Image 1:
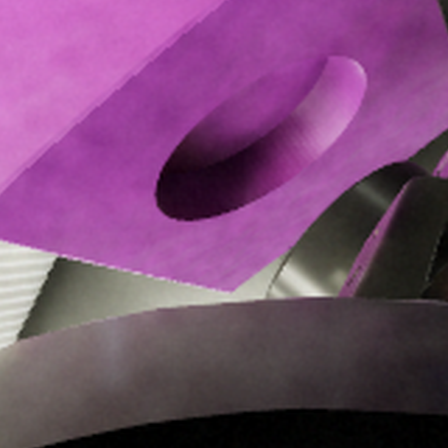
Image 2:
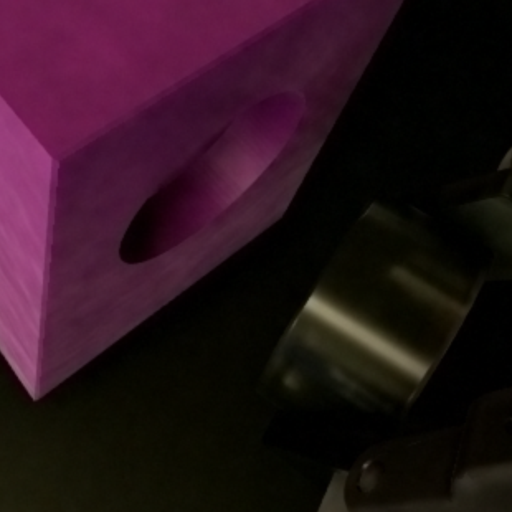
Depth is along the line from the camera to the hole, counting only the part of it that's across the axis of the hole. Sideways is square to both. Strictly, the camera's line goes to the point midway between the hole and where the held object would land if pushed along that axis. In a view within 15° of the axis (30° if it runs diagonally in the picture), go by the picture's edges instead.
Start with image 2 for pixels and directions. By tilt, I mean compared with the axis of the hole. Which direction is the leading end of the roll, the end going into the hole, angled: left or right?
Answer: left
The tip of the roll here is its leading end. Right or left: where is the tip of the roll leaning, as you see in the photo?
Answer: left
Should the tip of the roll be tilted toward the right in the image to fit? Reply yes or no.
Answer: yes
